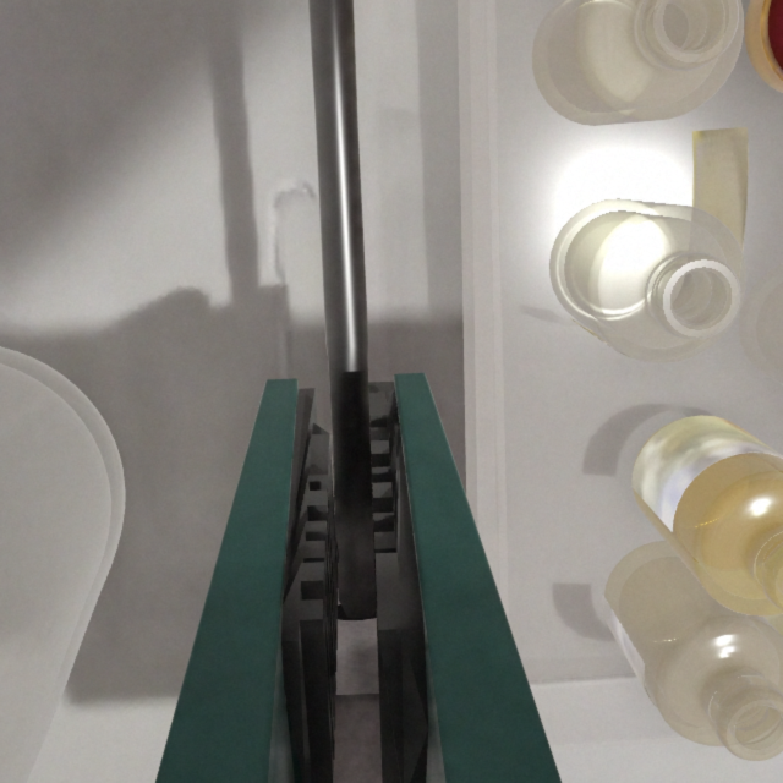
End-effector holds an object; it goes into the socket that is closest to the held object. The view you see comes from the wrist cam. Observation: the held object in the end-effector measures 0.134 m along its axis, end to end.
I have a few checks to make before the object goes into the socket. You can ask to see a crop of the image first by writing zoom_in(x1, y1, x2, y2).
zoom_in(260, 430, 530, 700)
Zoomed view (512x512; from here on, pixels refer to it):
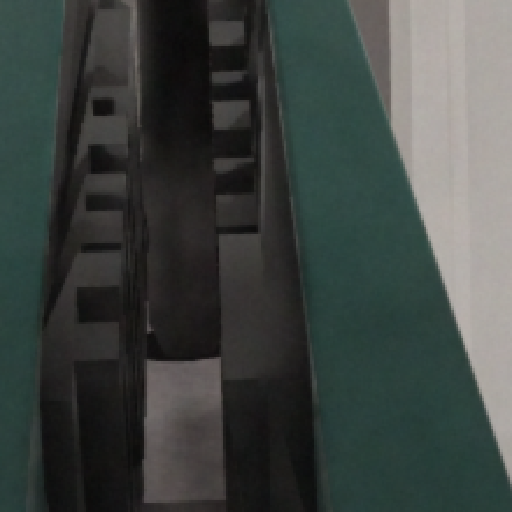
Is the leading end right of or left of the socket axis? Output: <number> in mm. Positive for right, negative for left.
-0.2
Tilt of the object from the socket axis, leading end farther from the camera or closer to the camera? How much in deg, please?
farther, 1°
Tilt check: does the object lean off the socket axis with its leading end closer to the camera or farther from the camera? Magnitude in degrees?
farther, 1°
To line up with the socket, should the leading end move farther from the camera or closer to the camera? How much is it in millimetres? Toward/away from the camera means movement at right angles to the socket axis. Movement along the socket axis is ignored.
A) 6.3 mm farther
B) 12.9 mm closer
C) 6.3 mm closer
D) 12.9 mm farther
A
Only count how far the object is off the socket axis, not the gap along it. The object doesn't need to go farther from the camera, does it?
Yes, it does.
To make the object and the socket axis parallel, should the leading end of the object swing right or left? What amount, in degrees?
0°
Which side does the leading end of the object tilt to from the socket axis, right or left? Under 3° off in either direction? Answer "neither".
neither
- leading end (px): [190, 353]
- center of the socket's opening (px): [191, 342]
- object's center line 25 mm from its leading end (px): [175, 41]
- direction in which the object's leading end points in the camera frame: [0.03, 0.96, 0.27]
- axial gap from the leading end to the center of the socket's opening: 2.4 mm
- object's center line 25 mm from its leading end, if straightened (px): [174, 39]
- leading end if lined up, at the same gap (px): [190, 315]
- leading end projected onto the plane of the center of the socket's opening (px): [191, 381]
